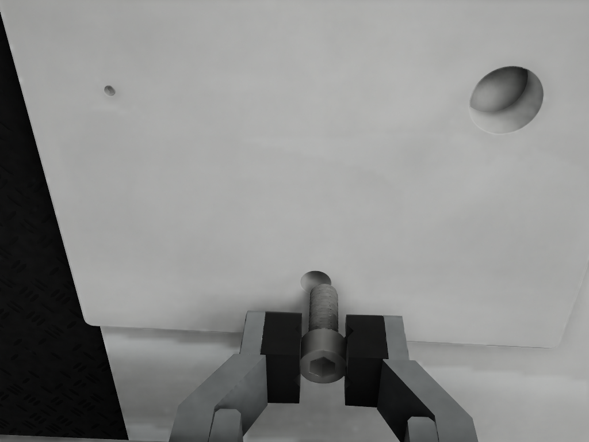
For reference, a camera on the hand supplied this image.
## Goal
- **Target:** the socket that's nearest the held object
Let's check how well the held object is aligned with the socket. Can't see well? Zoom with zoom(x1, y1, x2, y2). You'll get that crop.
zoom(260, 260, 400, 400)
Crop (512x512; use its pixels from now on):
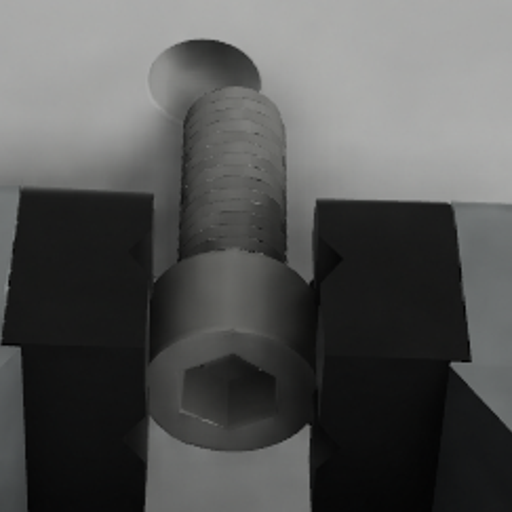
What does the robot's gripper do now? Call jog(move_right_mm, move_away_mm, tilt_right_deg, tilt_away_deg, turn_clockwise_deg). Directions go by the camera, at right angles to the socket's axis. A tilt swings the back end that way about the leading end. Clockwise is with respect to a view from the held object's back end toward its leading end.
jog(-2.7, -3.0, -1, -1, 0)
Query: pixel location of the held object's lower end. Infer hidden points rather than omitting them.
(234, 125)
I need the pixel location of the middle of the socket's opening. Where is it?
(204, 84)
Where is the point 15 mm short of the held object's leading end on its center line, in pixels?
(232, 258)
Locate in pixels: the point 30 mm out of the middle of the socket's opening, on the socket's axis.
(187, 360)
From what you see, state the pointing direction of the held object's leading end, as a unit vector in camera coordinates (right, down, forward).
[0.05, -0.57, 0.82]
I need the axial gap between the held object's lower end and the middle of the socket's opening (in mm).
1 mm
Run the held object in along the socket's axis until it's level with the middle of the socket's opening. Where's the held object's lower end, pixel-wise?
(235, 114)
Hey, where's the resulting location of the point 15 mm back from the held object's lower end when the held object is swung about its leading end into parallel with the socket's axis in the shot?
(229, 255)
